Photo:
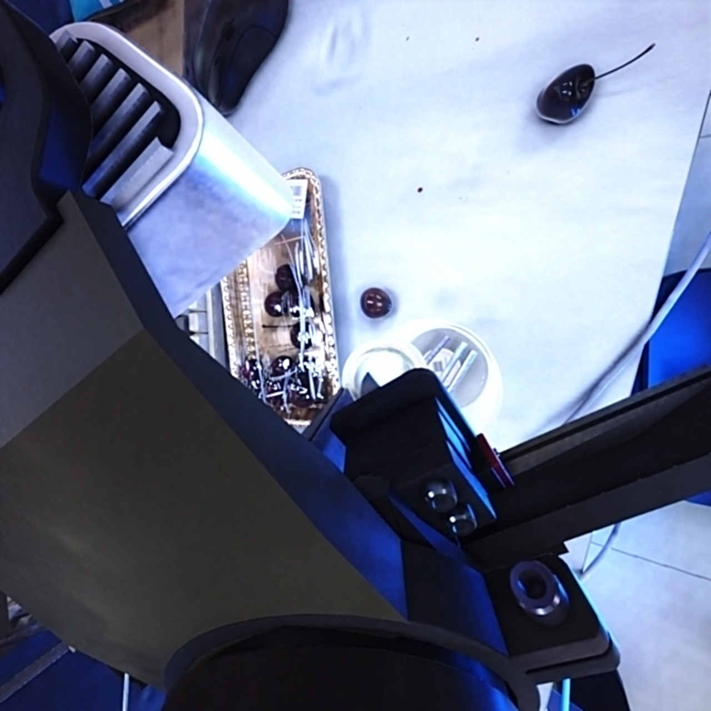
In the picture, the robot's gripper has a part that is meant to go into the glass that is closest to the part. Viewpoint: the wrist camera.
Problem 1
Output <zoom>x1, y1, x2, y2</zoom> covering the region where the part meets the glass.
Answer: <zoom>290, 230, 570, 510</zoom>
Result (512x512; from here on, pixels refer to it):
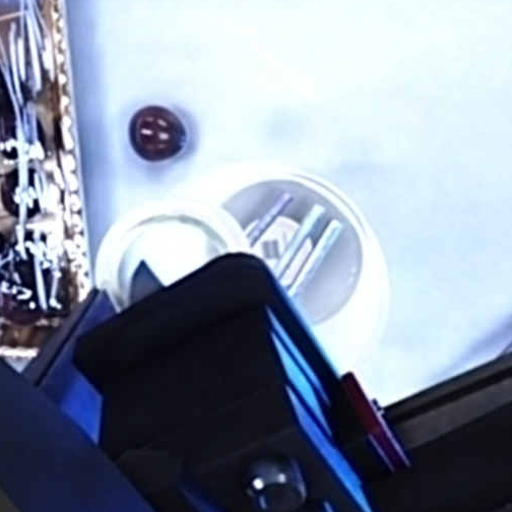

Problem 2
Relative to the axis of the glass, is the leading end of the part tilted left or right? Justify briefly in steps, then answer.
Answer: Leading end at (180, 266)
10 mm back along its center line: (175, 273)
If it were straight, that would be at (168, 272)
The difference has a component of 6.5 px right
At about 3.48 px/mm, that's 6.5 / 3.48 = 1.9 mm
Its rear end leans asin(1.9 / 10) = 11° that way, so its leading end points left
Answer: left

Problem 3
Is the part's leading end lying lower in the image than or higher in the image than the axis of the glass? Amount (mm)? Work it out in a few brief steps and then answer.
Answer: Leading end at (180, 266), glass at (243, 289)
Gap along the axis ≈ 16.3 mm
Pushed straight in, it lands at (196, 258)
Its miss has a component of 26.8 px toward the top of the picture
Scale that way ≈ 3.14 px/mm
Offset = 26.8 / 3.14 = 8.5 mm
Answer: higher, 8.5 mm

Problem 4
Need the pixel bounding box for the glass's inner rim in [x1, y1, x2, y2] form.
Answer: [133, 170, 376, 405]

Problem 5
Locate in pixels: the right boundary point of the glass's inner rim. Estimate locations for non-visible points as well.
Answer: (377, 300)

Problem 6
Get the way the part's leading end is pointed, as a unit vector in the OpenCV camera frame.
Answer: [0.24, -0.12, 0.96]
